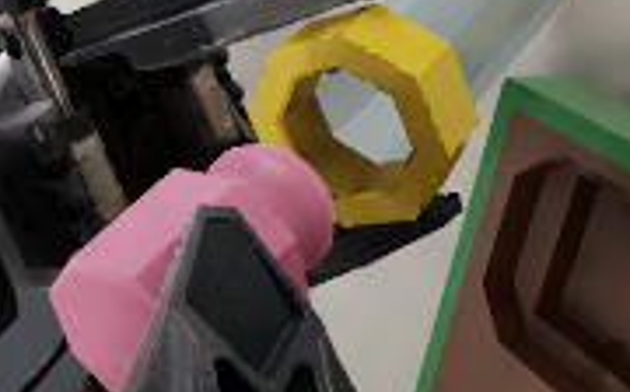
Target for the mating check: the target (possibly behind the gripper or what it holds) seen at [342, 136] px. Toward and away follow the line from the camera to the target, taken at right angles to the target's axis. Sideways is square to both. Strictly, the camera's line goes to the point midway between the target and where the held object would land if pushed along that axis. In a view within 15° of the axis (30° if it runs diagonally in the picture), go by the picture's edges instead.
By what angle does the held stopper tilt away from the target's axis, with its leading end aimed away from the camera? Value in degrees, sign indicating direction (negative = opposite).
-6
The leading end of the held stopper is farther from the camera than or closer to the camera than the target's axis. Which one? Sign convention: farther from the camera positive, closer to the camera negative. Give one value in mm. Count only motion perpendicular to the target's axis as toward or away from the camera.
-1.6
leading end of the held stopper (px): [283, 194]
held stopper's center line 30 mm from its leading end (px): [163, 314]
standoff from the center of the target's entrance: 22.0 mm
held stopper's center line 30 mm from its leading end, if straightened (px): [171, 302]
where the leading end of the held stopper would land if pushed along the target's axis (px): [348, 131]
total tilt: 6 degrees
